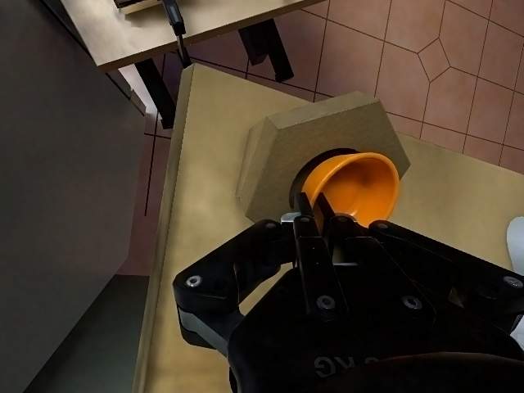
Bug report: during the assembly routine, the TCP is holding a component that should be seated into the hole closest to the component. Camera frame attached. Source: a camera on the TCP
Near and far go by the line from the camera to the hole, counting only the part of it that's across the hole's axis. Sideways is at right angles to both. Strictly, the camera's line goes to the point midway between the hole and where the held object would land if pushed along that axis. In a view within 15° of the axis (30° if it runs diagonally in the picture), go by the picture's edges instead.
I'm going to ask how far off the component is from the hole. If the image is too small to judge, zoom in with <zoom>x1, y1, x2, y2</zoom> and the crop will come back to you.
<zoom>240, 100, 420, 280</zoom>
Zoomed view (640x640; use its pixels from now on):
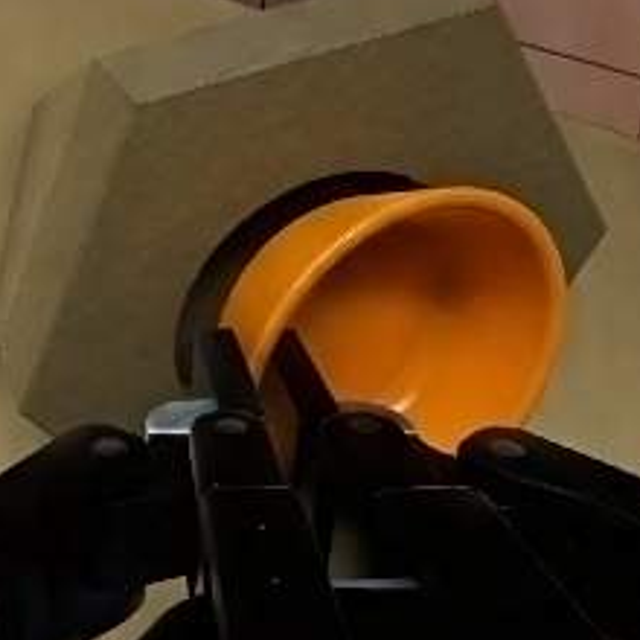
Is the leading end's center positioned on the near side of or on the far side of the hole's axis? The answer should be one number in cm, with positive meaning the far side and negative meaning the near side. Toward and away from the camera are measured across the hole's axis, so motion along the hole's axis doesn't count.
-0.3
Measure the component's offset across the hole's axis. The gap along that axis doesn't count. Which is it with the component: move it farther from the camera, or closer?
Move it farther from the camera, 3 mm.
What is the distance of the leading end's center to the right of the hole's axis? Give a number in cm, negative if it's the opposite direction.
0.0
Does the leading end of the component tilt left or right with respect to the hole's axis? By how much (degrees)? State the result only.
10° left
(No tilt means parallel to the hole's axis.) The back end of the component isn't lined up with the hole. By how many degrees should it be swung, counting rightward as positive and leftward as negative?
-10°
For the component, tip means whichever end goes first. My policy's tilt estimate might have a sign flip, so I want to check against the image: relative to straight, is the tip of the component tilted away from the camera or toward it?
The tip is tilted away from the camera.
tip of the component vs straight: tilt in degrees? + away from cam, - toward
+2°
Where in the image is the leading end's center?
[329, 326]
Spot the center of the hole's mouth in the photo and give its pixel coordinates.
[323, 319]
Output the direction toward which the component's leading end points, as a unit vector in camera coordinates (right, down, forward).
[-0.35, -0.41, 0.84]
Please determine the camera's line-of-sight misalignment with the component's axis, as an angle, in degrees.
44
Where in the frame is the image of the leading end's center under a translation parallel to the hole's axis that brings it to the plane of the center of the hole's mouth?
[316, 312]
